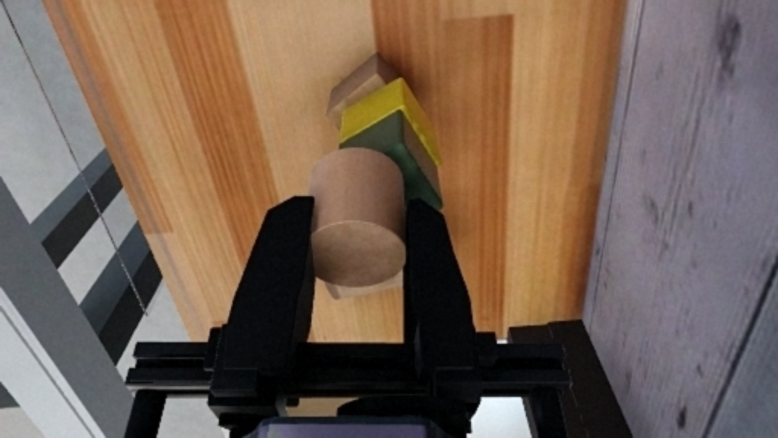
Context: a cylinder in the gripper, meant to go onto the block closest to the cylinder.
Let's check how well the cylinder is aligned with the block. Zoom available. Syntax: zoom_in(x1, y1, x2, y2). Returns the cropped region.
zoom_in(220, 0, 510, 290)
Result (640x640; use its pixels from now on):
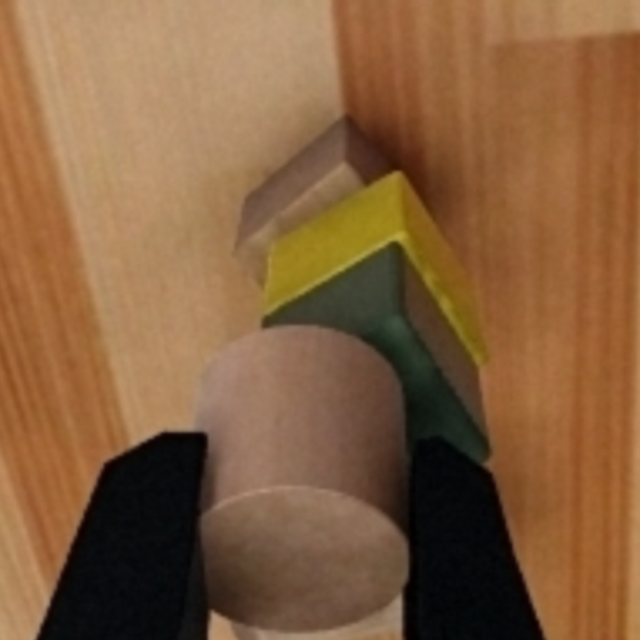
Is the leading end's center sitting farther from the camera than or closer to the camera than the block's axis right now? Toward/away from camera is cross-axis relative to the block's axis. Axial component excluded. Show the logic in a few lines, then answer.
Leading end at (300, 403), block at (372, 433)
Gap along the axis ≈ 4.7 mm
Pushed straight on, it lands at (301, 386)
Its miss has a component of 44.5 px closer to the camera
Scale that way ≈ 5.99 px/mm
Offset = 44.5 / 5.99 = 7.4 mm
Final answer: Closer
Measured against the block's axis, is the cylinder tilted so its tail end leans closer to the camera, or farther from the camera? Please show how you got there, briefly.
If it were straight, the cylinder would be seen about 31° from end-on
It's seen about 44° from end-on
Its tail end leans 44 - 31 = 13° farther from the camera, so its leading end points closer to the camera
Final answer: Farther
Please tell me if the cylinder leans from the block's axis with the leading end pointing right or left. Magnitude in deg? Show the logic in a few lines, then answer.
Leading end at (300, 403)
20 mm back along its center line: (297, 513)
If it were straight, that would be at (293, 486)
The difference has a component of 3.2 px right
At about 8.01 px/mm, that's 3.2 / 8.01 = 0.4 mm
Its tail end leans asin(0.4 / 20) = 1° that way, so its leading end points left
Final answer: Left, 1°
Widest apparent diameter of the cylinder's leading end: 207 px
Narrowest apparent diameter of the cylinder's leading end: 147 px
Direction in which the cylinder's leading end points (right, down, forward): [-0.02, -0.74, 0.67]
